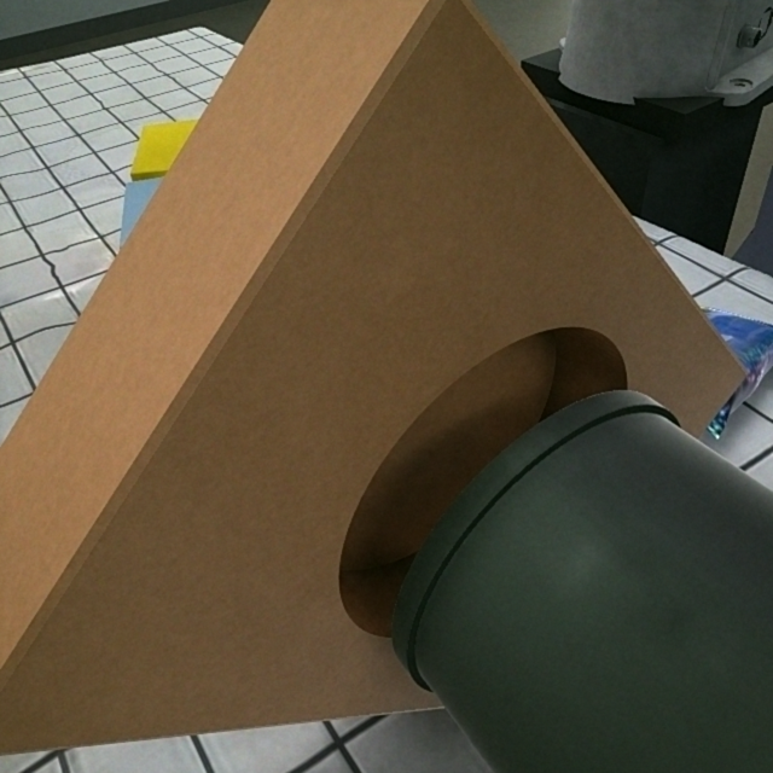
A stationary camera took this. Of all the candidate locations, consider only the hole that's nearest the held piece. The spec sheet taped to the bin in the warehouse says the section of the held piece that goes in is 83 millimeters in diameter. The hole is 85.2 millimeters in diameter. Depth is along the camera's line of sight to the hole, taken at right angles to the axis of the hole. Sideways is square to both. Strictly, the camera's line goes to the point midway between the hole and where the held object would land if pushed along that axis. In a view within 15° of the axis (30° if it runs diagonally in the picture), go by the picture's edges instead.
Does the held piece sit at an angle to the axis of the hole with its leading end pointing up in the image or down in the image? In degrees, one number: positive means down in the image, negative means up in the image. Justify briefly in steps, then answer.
Leading end at (538, 541)
50 mm back along its center line: (722, 716)
If it were straight, that would be at (726, 712)
The difference has a component of 5.9 px down in the image
At about 5.31 px/mm, that's 5.9 / 5.31 = 1.1 mm
Its tail end leans asin(1.1 / 50) = 1° that way, so its leading end points up in the image
Answer: -1
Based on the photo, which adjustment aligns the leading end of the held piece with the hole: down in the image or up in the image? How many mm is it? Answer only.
Up, 1.8 mm
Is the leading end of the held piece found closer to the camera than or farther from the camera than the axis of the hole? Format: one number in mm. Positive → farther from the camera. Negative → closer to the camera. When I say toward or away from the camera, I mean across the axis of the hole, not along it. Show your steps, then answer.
Leading end at (538, 541), hole at (497, 494)
Gap along the axis ≈ 9.7 mm
Pushed straight in, it lands at (509, 515)
Its miss has a component of 23.8 px farther from the camera
Scale that way ≈ 1.97 px/mm
Offset = 23.8 / 1.97 = 12.1 mm
Answer: 12.1
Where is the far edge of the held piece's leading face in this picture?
(584, 582)
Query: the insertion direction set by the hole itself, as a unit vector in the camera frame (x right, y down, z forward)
[-0.58, -0.51, 0.64]
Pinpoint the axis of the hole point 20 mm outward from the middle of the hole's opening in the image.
(561, 551)
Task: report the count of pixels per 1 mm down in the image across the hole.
4.4
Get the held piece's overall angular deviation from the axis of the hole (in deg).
1 degree
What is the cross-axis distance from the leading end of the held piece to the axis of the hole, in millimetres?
12.2 mm
